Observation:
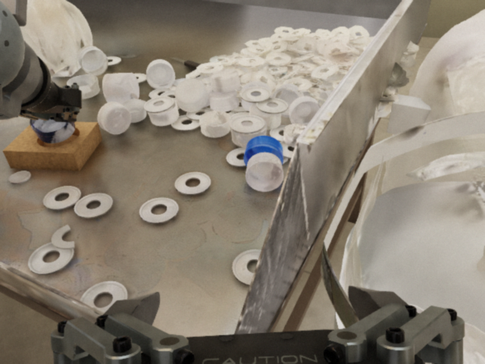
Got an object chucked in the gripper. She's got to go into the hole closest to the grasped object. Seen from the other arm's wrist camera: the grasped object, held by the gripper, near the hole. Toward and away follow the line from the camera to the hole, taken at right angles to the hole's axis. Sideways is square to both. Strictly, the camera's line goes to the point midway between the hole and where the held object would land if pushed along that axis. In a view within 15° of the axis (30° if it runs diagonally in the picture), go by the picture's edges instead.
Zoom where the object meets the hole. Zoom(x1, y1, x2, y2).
zoom(20, 80, 120, 180)
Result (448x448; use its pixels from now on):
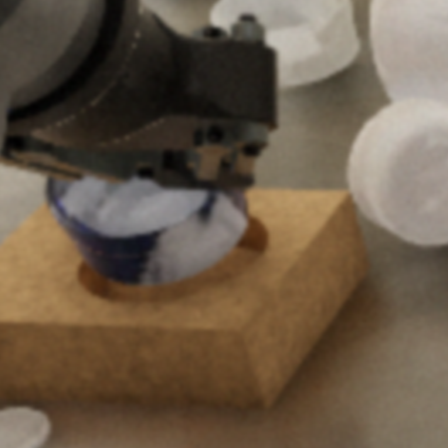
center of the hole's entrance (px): (174, 253)
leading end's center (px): (165, 228)
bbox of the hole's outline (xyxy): [77, 208, 268, 303]
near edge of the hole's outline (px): (189, 296)
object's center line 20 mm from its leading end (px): (146, 188)
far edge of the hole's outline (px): (160, 214)
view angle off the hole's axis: 63°
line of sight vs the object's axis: 48°
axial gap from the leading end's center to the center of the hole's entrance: 9.2 mm
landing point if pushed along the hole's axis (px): (173, 250)
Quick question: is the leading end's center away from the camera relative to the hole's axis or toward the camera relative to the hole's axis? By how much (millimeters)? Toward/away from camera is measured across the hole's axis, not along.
Can't tell exactly from this view: somewhere between 0.0 mm and 11.0 mm away. A closer look or another angle would help.
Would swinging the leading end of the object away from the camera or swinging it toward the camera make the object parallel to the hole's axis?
toward
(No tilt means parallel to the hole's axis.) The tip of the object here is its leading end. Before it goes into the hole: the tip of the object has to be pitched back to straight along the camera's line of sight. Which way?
Toward the lens
